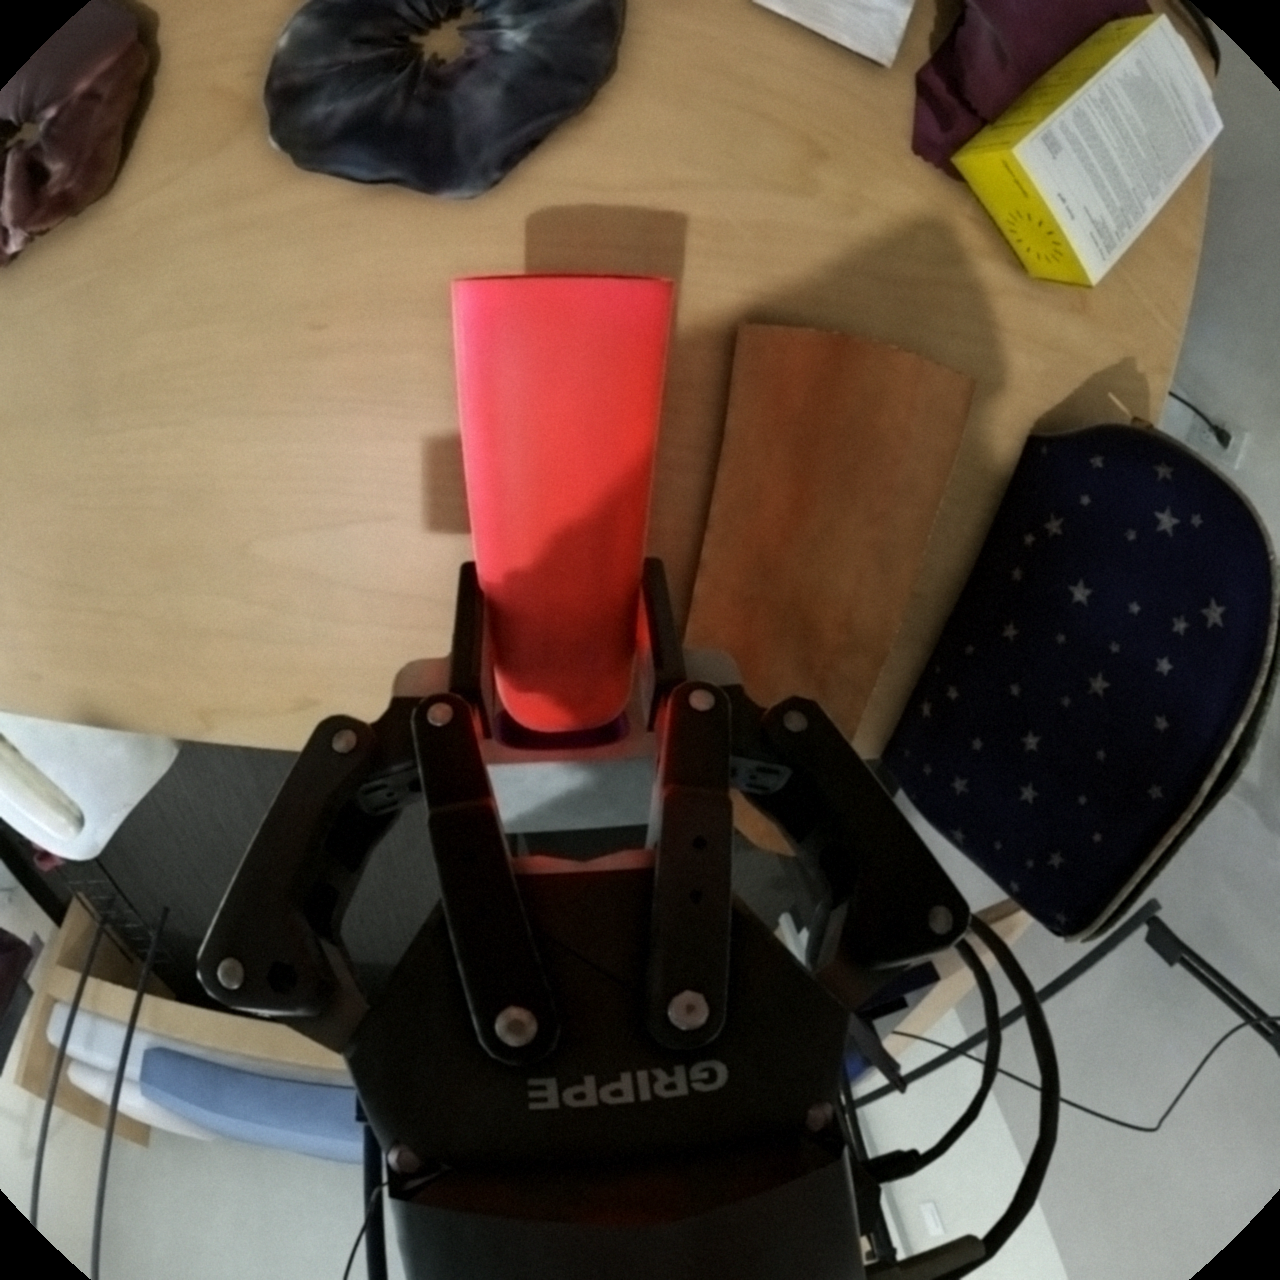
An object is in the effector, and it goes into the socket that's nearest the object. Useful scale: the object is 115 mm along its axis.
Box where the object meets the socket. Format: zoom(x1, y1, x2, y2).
zoom(320, 260, 980, 920)
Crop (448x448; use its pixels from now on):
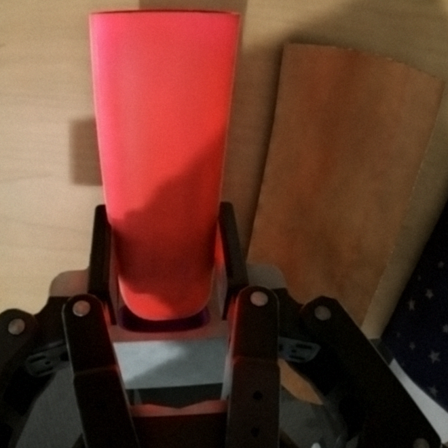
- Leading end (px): (168, 311)
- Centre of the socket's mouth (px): (163, 315)
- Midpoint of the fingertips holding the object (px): (164, 220)
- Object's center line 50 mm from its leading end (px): (165, 208)
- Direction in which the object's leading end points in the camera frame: [-0.06, 0.79, 0.61]
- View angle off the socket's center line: 48°
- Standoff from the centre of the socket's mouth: 2.4 mm
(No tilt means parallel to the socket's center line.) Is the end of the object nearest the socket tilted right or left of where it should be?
right
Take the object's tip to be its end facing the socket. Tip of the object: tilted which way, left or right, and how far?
2° to the right
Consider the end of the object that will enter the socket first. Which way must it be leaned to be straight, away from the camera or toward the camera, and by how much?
Toward the camera, 4°
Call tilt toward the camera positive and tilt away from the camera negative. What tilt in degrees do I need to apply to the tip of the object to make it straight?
+4°
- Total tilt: 5°
